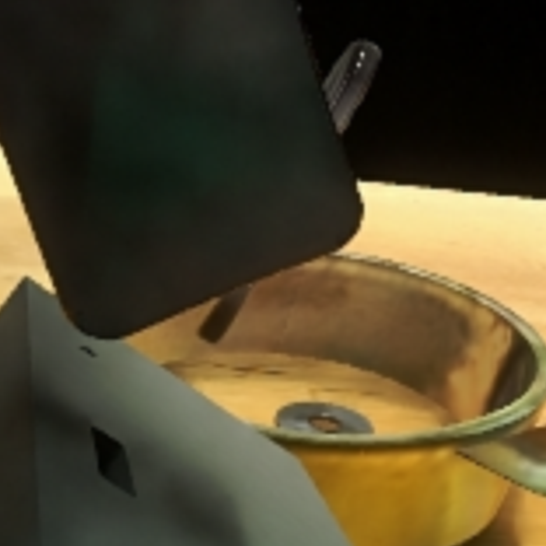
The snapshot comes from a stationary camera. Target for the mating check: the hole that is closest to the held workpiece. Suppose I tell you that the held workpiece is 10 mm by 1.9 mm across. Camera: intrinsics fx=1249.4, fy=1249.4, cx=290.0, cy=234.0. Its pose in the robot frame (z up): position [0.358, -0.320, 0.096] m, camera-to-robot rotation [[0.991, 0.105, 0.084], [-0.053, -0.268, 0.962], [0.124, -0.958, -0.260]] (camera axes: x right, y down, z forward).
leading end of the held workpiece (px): [202, 335]
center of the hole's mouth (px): [112, 459]
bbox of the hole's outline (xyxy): [90, 423, 137, 499]
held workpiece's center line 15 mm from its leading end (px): [298, 167]
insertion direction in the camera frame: [-0.60, 0.80, 0.02]
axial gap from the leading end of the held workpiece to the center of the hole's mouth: 12 mm
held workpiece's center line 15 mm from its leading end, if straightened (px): [318, 180]
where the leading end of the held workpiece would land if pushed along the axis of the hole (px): [110, 458]

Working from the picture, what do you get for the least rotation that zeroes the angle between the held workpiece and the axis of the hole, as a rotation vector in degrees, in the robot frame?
[-2, 7, 0]

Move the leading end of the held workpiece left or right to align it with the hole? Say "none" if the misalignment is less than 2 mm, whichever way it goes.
none

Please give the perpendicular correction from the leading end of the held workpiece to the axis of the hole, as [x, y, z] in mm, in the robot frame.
[0.2, 0.1, -0.1]

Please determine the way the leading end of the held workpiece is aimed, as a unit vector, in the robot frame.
[-0.39, -0.14, -0.91]

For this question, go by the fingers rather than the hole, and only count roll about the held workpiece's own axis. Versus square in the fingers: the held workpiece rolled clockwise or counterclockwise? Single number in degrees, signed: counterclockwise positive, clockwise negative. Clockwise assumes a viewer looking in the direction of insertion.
-10

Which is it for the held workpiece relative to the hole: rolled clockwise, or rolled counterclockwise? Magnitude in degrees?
7 deg clockwise

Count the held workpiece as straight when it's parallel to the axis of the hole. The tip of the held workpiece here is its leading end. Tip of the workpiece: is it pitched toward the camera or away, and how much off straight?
Away, 3°

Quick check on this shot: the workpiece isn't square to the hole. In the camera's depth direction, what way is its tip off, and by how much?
Away from the camera, 3°

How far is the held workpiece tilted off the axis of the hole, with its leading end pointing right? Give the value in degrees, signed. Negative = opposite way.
7
